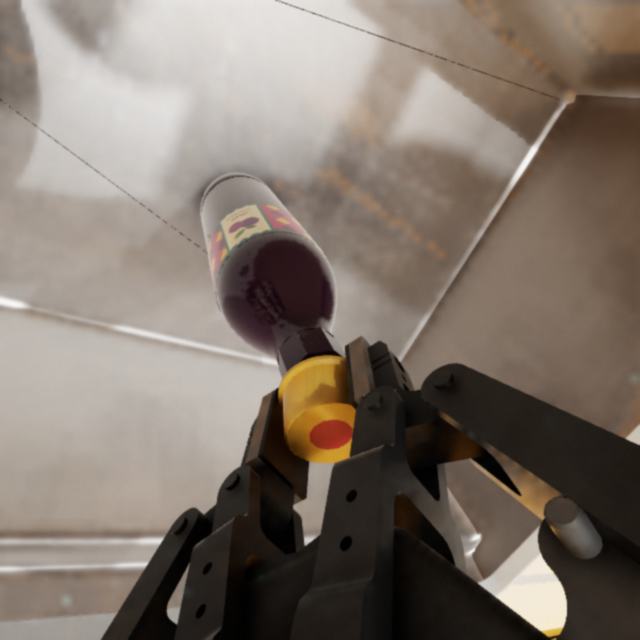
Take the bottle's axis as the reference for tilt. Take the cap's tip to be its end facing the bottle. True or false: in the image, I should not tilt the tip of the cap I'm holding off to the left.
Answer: False

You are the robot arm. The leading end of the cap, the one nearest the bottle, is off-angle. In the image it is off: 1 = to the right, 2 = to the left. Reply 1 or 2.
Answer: 1

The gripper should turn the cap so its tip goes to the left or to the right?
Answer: So the tip goes to the left.
